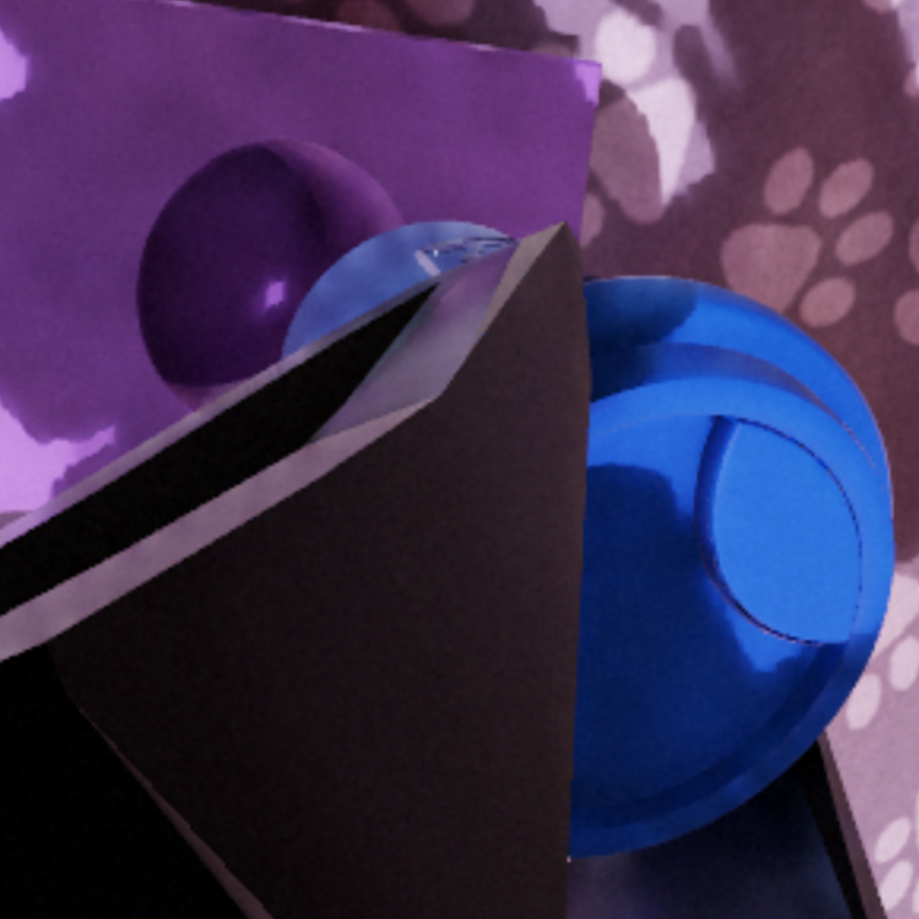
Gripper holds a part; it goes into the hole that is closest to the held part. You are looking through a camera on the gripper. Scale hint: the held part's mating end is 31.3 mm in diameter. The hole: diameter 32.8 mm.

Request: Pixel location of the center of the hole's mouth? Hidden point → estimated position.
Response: (285, 293)

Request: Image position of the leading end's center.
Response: (426, 367)

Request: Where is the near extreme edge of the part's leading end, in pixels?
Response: (293, 306)

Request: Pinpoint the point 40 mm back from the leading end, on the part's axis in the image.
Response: (619, 597)

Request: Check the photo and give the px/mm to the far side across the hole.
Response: 8.5

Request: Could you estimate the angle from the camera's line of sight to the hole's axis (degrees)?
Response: 22 degrees

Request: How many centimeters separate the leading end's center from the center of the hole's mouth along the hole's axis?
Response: 3.25 cm

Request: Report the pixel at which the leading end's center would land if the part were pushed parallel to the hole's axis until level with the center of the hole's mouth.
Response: (294, 308)

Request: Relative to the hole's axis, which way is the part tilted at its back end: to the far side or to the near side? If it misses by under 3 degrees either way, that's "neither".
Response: Near side

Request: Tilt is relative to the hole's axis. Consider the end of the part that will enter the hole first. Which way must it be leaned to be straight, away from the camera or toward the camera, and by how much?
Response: Toward the camera, 5°

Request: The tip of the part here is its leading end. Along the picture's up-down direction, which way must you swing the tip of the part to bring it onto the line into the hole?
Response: Downward

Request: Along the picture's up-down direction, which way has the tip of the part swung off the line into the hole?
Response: Upward

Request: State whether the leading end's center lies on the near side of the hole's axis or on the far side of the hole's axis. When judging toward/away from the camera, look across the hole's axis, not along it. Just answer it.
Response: Far side

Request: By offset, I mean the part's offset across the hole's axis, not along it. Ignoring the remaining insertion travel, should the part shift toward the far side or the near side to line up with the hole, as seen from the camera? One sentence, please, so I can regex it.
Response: It should shift toward the near side.
